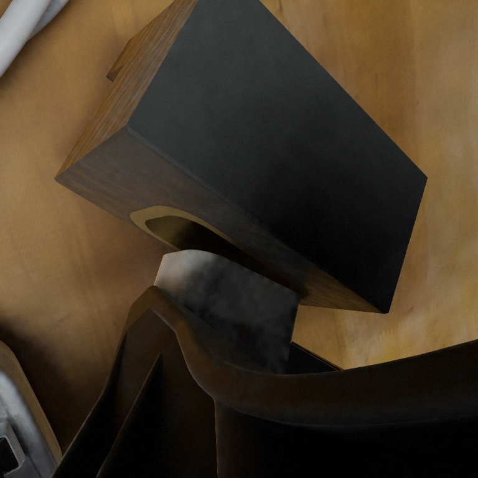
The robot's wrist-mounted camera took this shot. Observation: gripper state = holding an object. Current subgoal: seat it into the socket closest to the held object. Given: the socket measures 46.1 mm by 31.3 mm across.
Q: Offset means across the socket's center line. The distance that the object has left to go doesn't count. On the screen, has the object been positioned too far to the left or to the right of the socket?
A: It has been positioned too far to the right.
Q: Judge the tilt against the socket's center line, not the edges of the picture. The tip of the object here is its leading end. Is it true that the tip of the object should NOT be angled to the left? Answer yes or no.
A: yes
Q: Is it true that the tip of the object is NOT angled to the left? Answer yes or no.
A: no
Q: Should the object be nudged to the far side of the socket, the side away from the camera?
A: No
